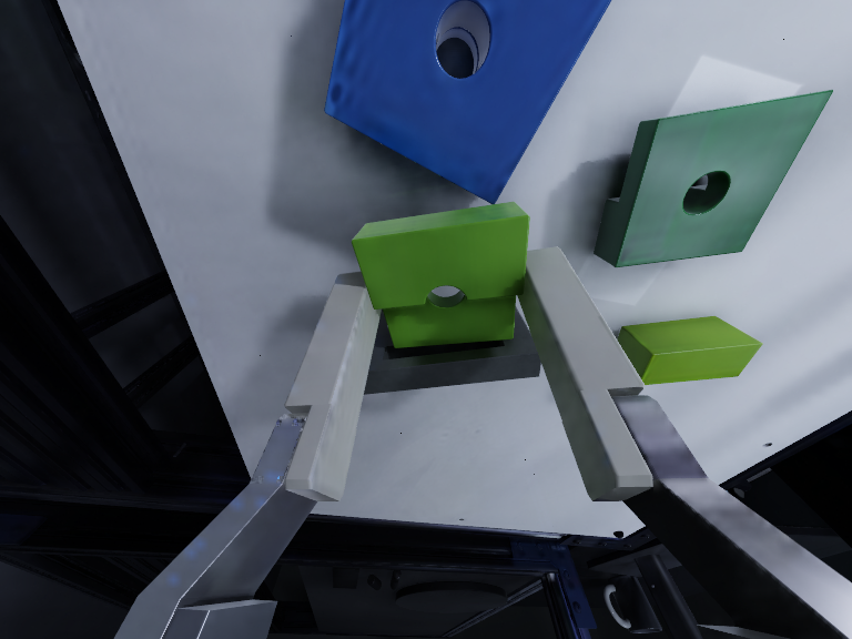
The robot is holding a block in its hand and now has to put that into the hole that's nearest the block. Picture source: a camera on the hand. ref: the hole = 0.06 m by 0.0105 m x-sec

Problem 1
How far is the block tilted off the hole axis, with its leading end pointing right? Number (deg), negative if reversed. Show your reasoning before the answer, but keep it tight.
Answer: Leading end at (451, 337)
50 mm back along its center line: (440, 242)
If it were straight, that would be at (439, 240)
The difference has a component of 0.2 px right
At about 2.5 px/mm, that's 0.2 / 2.5 = 0.1 mm
Its back end leans asin(0.1 / 50) = 0° that way
So: 0
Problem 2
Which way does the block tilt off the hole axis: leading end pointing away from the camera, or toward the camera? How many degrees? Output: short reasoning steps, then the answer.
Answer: If it were straight, the block would be seen about 52° from end-on
It's seen about 50° from end-on
Its back end leans 52 - 50 = 2° toward the camera, so its leading end points away from the camera
So: away, 2°
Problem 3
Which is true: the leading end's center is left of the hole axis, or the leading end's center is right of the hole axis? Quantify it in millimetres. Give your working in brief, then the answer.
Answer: Leading end at (451, 337), hole at (441, 346)
Gap along the axis ≈ 1.4 mm
Pushed straight in, it lands at (452, 339)
Its miss has a component of 11.1 px right
Scale that way ≈ 1.97 px/mm
Offset = 11.1 / 1.97 = 5.6 mm
So: right, 5.6 mm
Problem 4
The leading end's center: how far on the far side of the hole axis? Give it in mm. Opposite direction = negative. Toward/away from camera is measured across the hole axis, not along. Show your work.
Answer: Leading end at (451, 337), hole at (441, 346)
Gap along the axis ≈ 1.4 mm
Pushed straight in, it lands at (452, 339)
Its miss has a component of 5.3 px away from the camera
Scale that way ≈ 1.25 px/mm
Offset = 5.3 / 1.25 = 4.2 mm
So: 4.2
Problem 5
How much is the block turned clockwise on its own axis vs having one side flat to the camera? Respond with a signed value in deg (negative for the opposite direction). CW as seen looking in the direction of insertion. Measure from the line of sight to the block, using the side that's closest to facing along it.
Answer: 3
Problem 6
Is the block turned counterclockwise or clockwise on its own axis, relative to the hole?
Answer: clockwise
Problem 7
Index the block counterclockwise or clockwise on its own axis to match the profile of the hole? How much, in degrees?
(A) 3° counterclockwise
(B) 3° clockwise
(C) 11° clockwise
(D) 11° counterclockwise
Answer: A
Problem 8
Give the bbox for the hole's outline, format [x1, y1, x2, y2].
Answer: [382, 332, 504, 360]
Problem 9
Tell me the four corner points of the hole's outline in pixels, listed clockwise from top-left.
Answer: (385, 346), (499, 332), (504, 346), (382, 360)
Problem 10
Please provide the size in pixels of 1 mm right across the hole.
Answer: 2.0
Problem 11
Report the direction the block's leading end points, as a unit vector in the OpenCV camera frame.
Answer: [0.15, 0.80, 0.58]
